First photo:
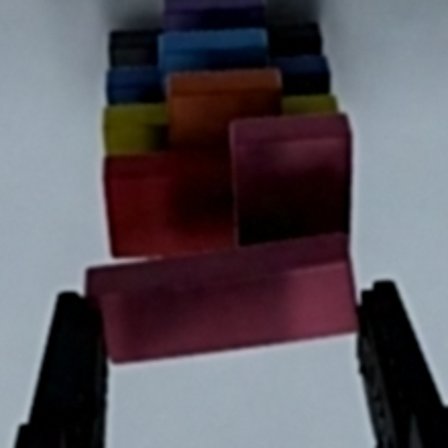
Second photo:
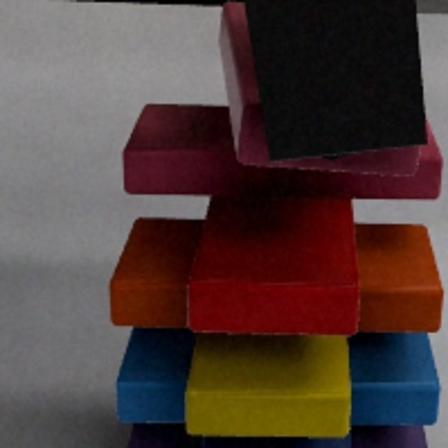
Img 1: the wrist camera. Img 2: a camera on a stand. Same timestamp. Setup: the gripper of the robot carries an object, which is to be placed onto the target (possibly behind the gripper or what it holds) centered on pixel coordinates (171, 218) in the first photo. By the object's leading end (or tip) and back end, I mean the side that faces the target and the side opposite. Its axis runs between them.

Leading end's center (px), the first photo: (224, 285)
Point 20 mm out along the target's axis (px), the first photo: (174, 298)
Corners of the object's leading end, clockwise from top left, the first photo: (83, 264), (346, 228), (357, 303), (111, 336)
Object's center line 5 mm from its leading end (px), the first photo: (225, 309)
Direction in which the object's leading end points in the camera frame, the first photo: [-0.09, -0.60, 0.79]
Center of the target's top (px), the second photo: (277, 238)
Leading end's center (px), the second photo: (302, 102)
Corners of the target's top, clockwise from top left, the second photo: (207, 197), (354, 202), (362, 288), (184, 283)
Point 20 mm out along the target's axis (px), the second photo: (281, 84)
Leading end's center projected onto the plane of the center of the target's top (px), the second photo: (299, 210)
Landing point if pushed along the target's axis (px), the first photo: (218, 226)

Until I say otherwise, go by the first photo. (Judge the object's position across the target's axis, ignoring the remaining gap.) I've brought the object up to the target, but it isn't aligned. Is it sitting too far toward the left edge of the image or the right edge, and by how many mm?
The right edge, 8.3 mm

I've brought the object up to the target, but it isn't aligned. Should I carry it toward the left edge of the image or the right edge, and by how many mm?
The left edge, 8.3 mm

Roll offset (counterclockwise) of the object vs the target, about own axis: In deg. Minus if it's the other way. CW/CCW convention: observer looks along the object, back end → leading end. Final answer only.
8.5

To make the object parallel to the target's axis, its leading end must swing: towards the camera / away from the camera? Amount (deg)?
6.3 deg away

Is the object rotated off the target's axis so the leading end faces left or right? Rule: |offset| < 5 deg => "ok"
ok

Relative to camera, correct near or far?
Near

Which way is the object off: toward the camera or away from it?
Away from the camera, 2.5 mm.
